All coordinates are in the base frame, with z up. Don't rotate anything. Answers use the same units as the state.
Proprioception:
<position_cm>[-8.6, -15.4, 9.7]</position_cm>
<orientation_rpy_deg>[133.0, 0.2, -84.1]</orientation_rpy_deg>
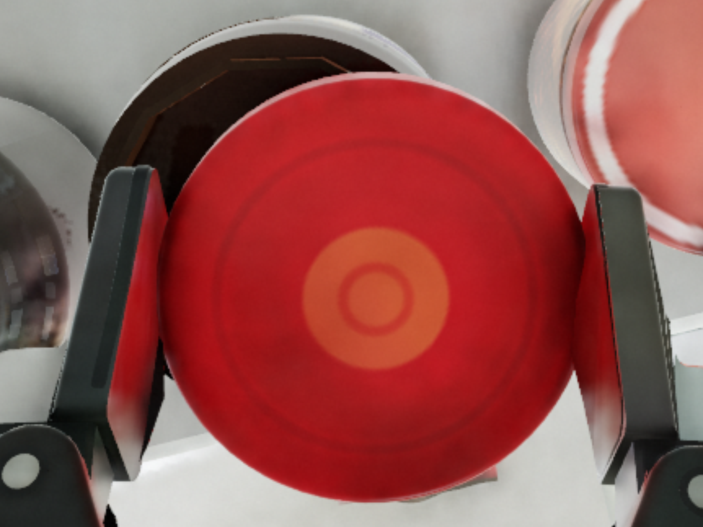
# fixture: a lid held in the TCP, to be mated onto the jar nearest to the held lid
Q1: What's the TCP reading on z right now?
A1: 9.7 cm
